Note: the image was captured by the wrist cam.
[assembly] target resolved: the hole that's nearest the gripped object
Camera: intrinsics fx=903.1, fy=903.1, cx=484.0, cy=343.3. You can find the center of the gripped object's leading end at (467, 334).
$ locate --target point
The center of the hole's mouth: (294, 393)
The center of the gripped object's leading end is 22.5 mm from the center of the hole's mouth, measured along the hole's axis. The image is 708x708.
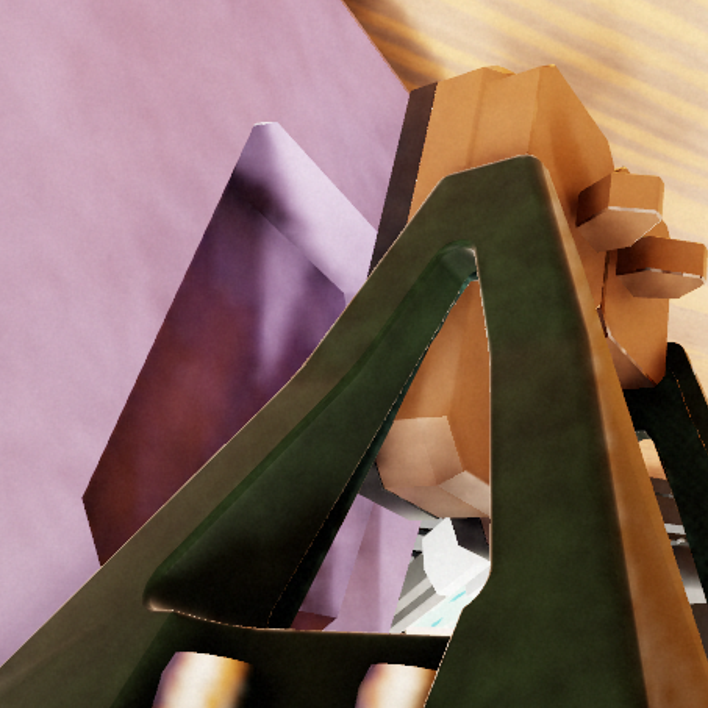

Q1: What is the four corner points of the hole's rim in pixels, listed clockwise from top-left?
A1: (262, 106), (437, 298), (324, 658), (56, 551)
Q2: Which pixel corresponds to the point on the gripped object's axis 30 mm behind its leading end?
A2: (652, 305)
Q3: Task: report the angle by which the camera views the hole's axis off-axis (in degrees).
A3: 48 deg
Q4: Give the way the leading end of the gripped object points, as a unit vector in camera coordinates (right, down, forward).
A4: [-0.84, 0.12, 0.53]
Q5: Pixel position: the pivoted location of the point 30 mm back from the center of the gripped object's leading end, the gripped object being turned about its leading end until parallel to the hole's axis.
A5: (656, 331)
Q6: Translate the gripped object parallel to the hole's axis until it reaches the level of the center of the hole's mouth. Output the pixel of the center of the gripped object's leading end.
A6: (351, 335)
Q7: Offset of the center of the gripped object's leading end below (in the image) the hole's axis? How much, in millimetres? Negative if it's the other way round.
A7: -9
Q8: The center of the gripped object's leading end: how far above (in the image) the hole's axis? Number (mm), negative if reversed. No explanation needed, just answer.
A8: +9
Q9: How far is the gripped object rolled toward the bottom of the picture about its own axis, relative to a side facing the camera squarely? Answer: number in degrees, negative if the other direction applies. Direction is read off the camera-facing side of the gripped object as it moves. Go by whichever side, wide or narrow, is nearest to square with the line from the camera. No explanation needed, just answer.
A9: -32
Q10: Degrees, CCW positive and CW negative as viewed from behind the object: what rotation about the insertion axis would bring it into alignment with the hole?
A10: -3°
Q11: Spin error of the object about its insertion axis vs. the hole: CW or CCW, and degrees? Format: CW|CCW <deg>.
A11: CCW 3
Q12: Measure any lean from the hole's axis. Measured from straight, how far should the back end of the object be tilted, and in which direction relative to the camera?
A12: 2°, away from the camera
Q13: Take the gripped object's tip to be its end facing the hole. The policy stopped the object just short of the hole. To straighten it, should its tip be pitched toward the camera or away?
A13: Its tip should be pitched toward the camera.
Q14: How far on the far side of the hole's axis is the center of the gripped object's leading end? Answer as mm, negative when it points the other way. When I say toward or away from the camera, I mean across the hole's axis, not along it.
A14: +13
